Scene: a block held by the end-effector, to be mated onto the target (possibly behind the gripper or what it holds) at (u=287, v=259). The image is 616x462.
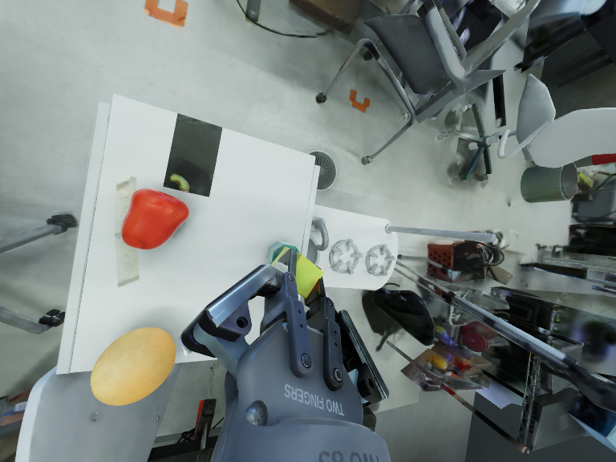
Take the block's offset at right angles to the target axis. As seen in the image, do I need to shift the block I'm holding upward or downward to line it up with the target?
upward
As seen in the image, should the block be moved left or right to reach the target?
Right
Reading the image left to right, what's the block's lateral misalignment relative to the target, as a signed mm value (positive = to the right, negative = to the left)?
-3 mm
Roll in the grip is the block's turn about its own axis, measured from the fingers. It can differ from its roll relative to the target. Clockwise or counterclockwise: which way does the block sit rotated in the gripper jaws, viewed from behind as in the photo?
Clockwise
